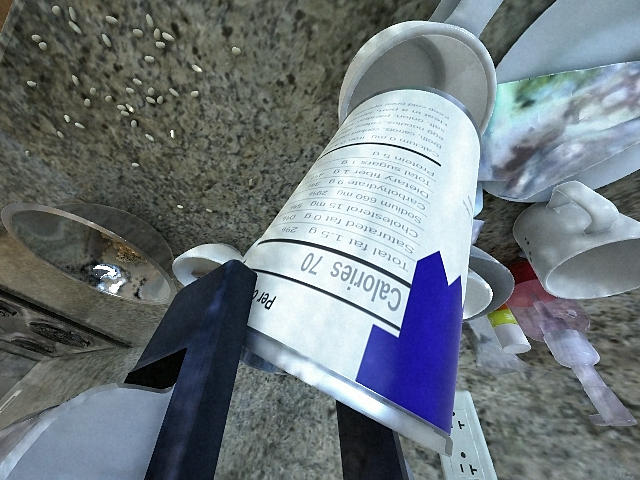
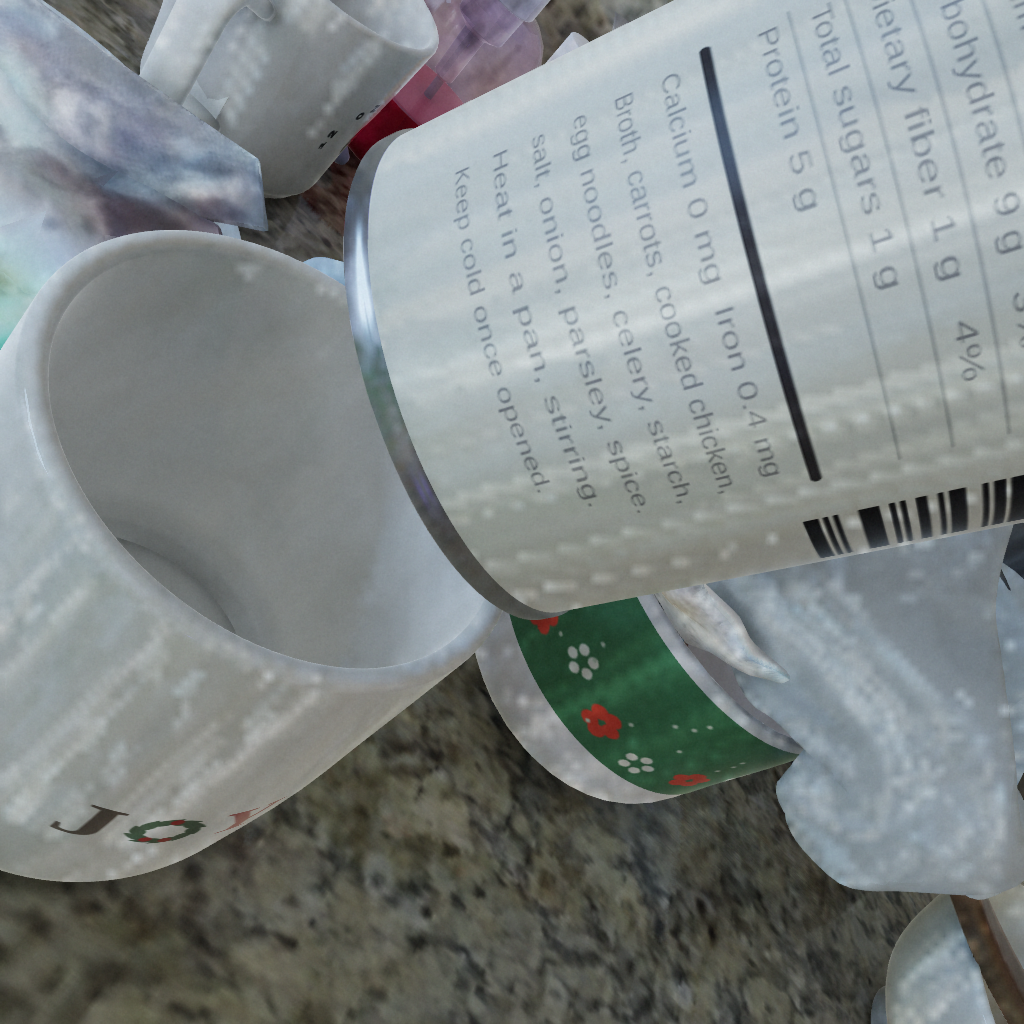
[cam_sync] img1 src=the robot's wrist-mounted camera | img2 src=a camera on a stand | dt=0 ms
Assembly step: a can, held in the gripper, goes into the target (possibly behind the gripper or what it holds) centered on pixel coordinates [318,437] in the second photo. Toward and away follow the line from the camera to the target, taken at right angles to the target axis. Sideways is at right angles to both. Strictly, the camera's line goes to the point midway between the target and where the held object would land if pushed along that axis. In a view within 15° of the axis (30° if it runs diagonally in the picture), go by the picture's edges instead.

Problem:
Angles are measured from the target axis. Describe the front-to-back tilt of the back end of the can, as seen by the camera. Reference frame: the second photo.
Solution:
Leaning away from the camera

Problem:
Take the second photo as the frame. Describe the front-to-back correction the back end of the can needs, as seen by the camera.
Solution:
Leaning toward the camera

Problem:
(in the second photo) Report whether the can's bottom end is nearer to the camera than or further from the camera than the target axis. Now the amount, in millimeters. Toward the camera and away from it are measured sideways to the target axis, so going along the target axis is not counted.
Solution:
6.0 mm further

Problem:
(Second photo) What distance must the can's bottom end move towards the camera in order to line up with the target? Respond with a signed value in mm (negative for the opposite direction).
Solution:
6.0
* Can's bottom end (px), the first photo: (398, 161)
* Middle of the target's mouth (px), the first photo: (410, 125)
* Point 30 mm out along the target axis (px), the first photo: (421, 141)
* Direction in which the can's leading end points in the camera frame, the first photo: [0.42, -0.77, 0.48]
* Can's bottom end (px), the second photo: (493, 381)
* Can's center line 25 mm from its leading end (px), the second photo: (646, 330)
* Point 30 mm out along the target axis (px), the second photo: (425, 323)
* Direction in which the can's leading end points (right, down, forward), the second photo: [-0.89, 0.22, 0.40]
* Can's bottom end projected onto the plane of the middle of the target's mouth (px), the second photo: (390, 476)
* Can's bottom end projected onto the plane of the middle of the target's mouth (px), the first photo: (392, 144)

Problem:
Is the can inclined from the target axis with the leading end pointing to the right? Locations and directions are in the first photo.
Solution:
Yes

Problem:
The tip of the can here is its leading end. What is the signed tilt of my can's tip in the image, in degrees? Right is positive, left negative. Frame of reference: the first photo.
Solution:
22.8°
